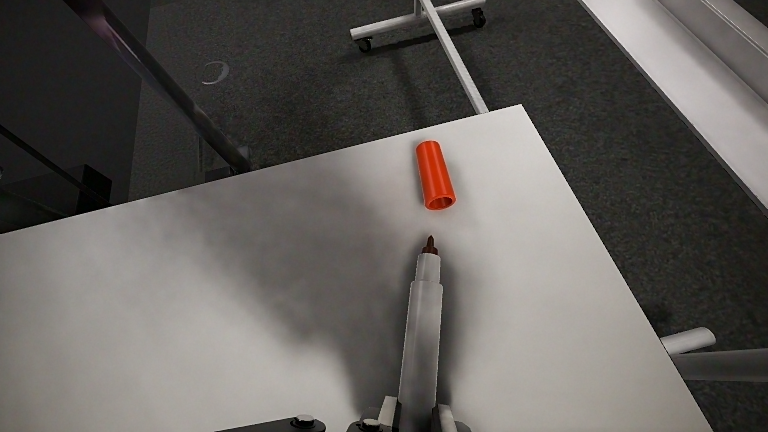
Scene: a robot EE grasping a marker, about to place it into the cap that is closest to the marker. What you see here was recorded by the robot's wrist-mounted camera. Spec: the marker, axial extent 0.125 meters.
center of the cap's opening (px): (440, 203)
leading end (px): (431, 234)
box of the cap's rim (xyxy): [429, 197, 452, 208]
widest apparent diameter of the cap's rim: 23 px
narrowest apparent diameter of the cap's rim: 10 px
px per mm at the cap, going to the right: 1.9
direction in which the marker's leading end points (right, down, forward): [0.15, -0.88, 0.45]
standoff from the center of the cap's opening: 15.4 mm
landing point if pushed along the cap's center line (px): (425, 208)
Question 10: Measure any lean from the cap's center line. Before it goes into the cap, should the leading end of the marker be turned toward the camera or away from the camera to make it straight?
toward
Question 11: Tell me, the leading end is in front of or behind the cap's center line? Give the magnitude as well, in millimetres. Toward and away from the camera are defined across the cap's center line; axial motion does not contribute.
1.7 mm behind
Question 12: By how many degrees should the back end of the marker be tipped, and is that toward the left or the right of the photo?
15°, toward the right.
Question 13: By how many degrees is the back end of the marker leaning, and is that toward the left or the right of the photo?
15°, toward the left.
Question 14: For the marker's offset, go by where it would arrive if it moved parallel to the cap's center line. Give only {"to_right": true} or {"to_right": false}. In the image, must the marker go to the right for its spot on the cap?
{"to_right": true}
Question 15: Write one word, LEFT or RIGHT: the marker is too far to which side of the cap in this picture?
LEFT
